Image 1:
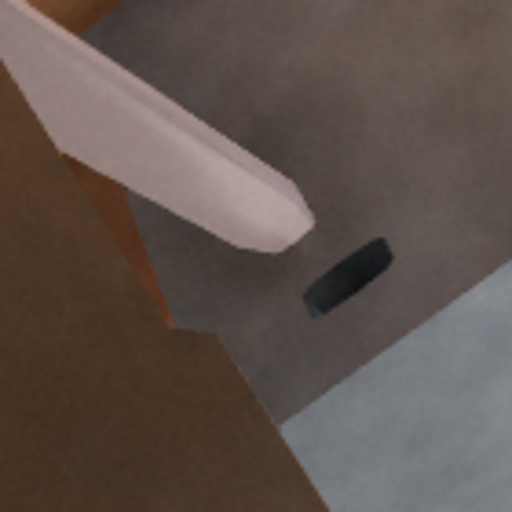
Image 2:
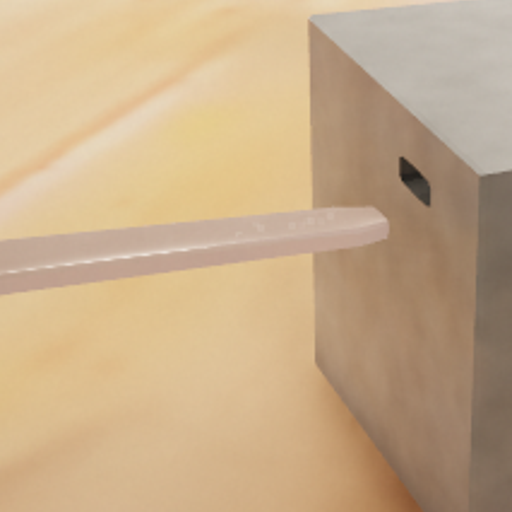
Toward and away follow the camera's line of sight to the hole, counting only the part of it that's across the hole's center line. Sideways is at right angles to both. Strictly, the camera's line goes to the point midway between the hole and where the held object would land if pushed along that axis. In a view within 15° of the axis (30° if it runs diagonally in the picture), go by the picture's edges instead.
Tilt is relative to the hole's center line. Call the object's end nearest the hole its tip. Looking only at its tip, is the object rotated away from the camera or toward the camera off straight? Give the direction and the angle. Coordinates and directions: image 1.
Away from the camera, 4°

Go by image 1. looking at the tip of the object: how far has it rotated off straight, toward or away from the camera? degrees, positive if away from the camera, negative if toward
+4°

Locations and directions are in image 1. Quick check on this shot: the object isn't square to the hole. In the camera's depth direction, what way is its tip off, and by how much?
Away from the camera, 4°

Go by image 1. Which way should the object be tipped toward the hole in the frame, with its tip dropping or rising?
dropping

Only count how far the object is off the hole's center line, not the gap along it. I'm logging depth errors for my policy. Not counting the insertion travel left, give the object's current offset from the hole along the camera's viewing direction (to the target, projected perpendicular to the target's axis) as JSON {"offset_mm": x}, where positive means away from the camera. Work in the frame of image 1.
{"offset_mm": 3.1}

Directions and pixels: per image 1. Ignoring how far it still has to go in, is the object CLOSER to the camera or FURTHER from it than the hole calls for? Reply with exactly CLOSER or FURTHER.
FURTHER

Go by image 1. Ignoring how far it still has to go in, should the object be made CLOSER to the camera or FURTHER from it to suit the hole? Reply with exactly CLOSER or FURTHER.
CLOSER
